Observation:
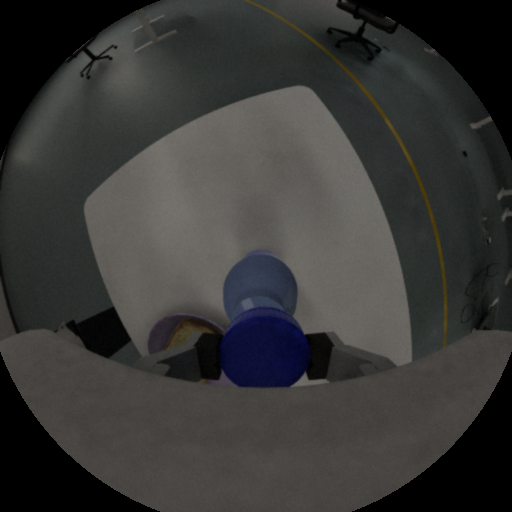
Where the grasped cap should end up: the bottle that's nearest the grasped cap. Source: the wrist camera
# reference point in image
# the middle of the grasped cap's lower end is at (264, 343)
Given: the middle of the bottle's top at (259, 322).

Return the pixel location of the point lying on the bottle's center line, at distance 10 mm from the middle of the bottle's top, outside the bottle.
(259, 329)
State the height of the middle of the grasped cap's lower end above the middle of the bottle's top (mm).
23.6 mm
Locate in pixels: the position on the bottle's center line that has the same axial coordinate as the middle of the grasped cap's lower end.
(259, 340)
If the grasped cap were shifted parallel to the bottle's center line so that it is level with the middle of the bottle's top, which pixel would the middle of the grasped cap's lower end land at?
(263, 324)
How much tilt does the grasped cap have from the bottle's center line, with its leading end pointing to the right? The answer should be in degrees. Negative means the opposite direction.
1
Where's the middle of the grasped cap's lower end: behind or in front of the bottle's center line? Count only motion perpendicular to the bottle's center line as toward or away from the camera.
behind
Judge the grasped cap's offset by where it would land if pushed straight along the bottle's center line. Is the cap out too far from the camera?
Yes
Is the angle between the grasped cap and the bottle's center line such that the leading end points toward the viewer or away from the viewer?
away
